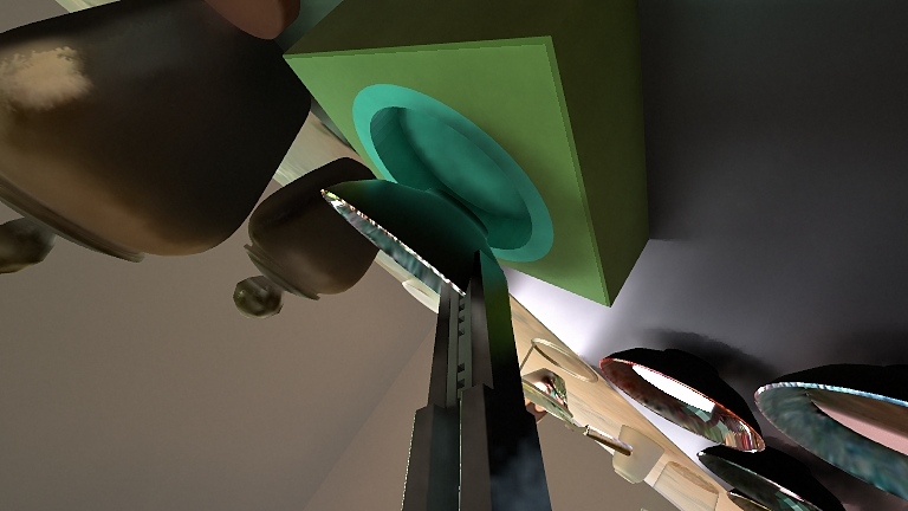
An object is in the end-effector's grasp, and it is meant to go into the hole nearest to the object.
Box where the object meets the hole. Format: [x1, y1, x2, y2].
[270, 40, 580, 350]
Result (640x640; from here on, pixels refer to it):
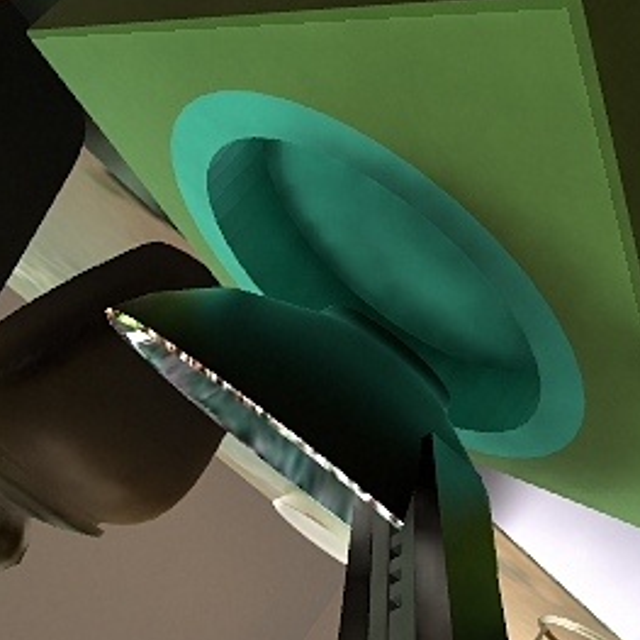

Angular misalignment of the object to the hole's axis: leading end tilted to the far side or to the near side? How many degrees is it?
7° to the near side

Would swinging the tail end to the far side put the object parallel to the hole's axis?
no

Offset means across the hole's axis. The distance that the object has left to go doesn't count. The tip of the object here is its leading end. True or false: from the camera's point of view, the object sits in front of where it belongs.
False
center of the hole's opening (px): (366, 305)
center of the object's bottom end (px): (388, 357)
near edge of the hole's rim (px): (424, 216)
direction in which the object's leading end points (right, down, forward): [0.61, -0.78, 0.16]
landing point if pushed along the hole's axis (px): (400, 342)
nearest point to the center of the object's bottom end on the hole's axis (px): (353, 321)
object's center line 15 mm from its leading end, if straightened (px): (341, 419)
